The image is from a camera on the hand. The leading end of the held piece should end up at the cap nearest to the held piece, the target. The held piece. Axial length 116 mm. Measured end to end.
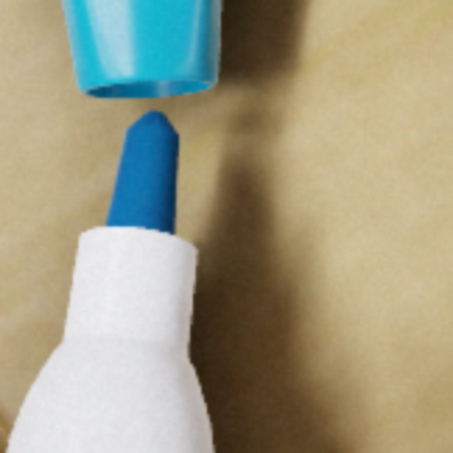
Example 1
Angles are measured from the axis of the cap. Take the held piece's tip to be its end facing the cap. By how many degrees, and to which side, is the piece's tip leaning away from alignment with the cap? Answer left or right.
10 degrees, right
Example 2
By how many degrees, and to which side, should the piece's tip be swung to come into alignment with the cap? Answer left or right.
10 degrees, left
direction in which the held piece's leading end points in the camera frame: [0.11, -0.96, 0.26]
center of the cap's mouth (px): [148, 89]
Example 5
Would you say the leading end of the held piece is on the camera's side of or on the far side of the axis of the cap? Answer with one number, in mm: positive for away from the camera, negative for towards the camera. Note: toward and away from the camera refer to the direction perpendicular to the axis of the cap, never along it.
-2.9
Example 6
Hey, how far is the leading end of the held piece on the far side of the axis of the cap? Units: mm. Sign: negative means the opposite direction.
-2.9
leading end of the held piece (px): [155, 113]
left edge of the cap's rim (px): [85, 93]
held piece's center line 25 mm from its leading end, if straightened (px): [173, 401]
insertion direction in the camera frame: [-0.06, -1.00, 0.00]
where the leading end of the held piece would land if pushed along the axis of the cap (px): [153, 84]
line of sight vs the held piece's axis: 69°
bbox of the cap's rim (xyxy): [86, 80, 210, 97]
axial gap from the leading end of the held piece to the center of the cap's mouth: 2.5 mm
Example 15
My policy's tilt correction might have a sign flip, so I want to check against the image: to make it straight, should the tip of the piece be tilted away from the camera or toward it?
The tip should be tilted toward the camera.
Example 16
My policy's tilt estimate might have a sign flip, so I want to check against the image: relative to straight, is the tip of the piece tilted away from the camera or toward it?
The tip is tilted away from the camera.
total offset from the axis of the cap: 2.9 mm
